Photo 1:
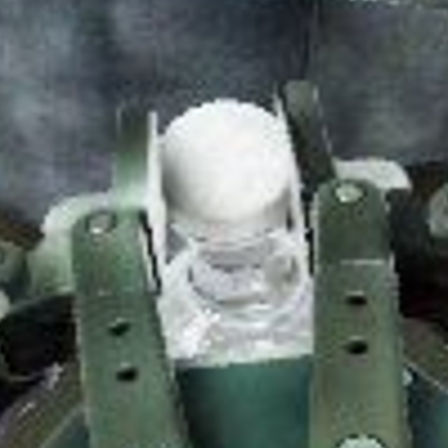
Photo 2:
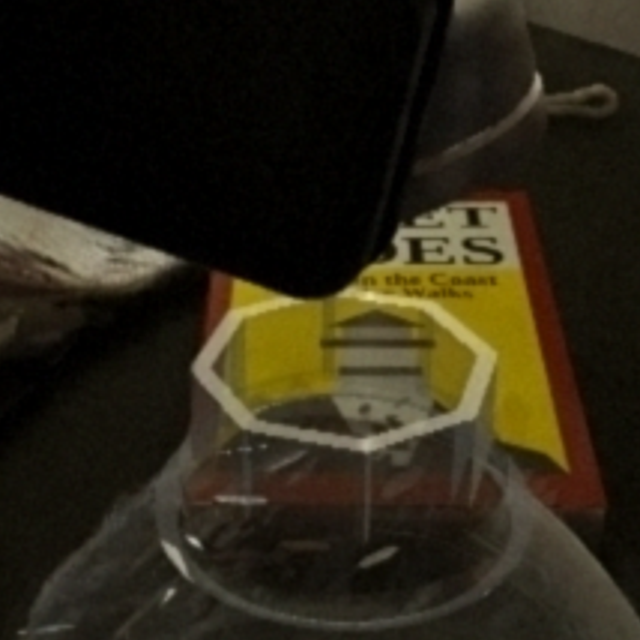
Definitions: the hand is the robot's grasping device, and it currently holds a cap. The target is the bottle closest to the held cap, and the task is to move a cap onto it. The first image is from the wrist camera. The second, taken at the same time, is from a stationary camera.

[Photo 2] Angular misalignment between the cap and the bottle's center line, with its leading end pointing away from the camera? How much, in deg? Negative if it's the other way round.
-4
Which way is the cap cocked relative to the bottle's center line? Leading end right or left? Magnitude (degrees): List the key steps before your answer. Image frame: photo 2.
Leading end at (347, 157)
10 mm back along its center line: (314, 23)
If it were straight, that would be at (350, 22)
The difference has a component of 36.1 px left
At about 14.71 px/mm, that's 36.1 / 14.71 = 2.5 mm
Its top leans asin(2.5 / 10) = 14° that way, so its leading end points right
Final answer: 14° right
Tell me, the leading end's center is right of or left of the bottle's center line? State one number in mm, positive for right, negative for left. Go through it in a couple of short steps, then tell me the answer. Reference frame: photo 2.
Leading end at (347, 157), bottle at (345, 361)
Gap along the axis ≈ 16.5 mm
Pushed straight on, it lands at (343, 358)
Its miss has a component of 2.0 px left
Scale that way ≈ 13.35 px/mm
Offset = 2.0 / 13.35 = 0.1 mm
Final answer: -0.1
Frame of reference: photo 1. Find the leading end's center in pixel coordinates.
(228, 187)
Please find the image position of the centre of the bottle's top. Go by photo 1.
(237, 237)
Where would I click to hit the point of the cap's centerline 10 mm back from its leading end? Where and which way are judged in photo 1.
(224, 163)
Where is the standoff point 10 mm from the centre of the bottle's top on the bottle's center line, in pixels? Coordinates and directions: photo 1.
(232, 207)
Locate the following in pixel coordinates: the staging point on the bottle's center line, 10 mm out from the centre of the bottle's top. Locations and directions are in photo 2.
(348, 242)
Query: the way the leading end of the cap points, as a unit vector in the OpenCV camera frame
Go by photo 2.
[0.24, 0.90, 0.35]
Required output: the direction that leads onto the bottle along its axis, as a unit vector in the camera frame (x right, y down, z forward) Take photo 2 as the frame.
[0.00, 0.90, 0.43]
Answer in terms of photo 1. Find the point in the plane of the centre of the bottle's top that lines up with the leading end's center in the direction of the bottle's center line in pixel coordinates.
(236, 238)
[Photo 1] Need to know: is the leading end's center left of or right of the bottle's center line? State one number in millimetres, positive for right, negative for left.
-0.3
